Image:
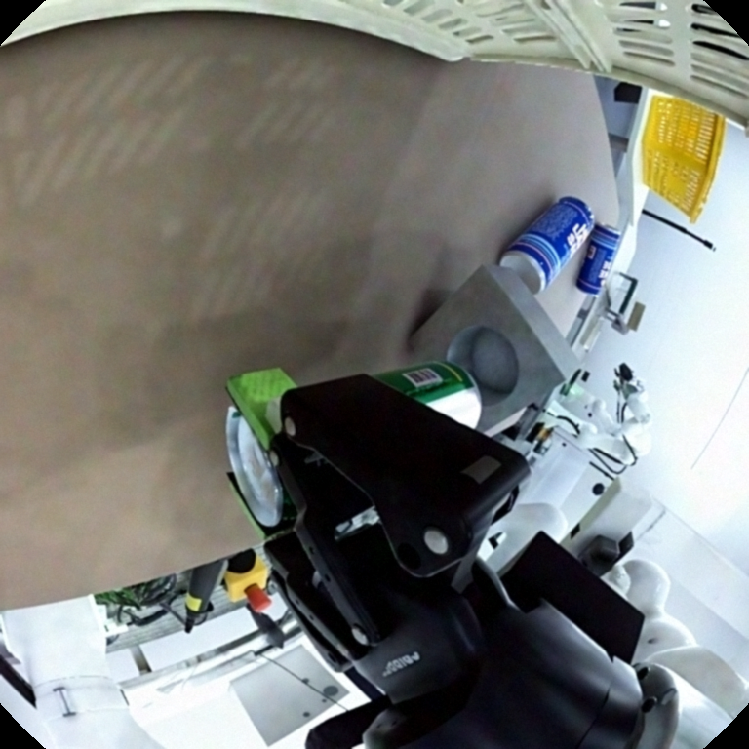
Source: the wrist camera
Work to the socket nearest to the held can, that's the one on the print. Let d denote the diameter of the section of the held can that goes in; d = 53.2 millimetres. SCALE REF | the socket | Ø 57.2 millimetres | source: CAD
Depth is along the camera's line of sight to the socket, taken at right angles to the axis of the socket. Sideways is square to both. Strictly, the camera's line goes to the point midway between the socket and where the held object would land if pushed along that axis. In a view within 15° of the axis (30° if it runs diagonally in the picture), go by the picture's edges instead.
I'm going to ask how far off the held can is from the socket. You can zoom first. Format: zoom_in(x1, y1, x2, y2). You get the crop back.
zoom_in(120, 150, 570, 600)
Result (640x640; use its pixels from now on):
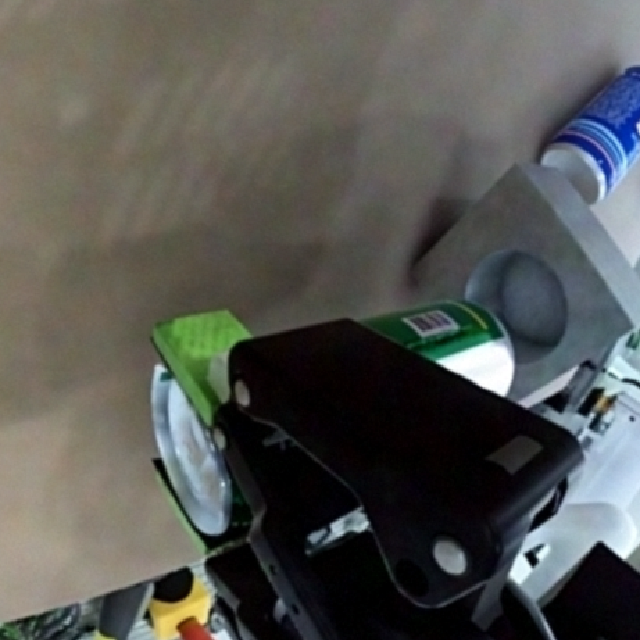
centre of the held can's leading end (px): (469, 355)
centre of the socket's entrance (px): (513, 307)
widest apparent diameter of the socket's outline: 117 px
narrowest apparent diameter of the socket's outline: 100 px
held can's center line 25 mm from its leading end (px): (433, 368)
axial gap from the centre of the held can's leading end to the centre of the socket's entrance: 31.8 mm
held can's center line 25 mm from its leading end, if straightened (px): (436, 371)
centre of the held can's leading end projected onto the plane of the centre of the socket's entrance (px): (504, 338)
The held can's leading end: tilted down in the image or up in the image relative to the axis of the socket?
down
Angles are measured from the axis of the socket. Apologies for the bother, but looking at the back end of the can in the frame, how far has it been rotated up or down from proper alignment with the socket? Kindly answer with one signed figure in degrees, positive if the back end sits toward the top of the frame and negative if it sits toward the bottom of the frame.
+4°
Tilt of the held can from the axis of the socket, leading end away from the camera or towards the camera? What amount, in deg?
2 degrees towards
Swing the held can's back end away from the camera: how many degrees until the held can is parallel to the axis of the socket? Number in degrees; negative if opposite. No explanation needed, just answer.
-2
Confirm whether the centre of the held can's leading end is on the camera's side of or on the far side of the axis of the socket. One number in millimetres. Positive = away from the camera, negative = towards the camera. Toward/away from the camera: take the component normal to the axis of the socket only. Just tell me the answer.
12.3
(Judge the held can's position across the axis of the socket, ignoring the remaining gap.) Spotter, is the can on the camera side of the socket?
No
